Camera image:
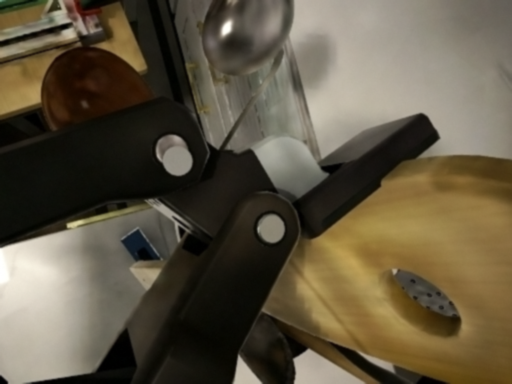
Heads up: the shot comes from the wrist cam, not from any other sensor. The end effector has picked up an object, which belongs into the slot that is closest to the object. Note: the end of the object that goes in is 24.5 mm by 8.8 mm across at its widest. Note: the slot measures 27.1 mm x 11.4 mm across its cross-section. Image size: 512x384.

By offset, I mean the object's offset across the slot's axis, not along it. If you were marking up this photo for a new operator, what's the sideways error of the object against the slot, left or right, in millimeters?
Left, 5.4 mm
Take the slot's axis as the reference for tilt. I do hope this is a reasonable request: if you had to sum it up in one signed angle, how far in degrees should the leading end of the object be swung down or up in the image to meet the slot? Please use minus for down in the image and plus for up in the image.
+8°
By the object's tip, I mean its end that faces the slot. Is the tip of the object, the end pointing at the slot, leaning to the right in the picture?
No
